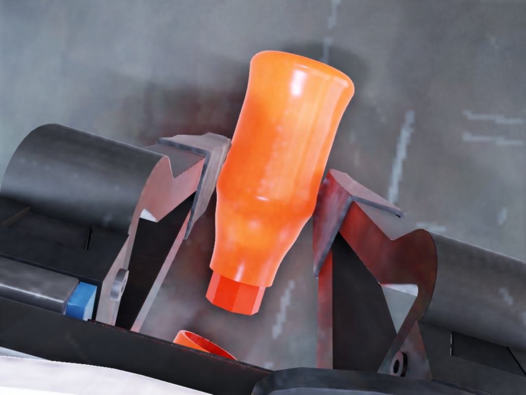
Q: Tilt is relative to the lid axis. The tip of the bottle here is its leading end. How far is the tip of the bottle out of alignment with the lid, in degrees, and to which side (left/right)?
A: 12 degrees, right
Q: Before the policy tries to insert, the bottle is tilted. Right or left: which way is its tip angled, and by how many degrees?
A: Right, 12 degrees
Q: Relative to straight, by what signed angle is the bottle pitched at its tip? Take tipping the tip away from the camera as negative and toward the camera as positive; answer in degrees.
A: -12°
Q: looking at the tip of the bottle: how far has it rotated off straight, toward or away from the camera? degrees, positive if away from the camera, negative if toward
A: +12°
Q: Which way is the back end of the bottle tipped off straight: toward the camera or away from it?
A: The back end is tipped toward the camera.
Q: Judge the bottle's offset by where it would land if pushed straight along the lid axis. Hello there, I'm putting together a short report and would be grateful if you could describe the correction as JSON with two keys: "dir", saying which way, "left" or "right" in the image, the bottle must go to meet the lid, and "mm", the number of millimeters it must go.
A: {"dir": "right", "mm": 0.8}
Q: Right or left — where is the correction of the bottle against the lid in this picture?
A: Right
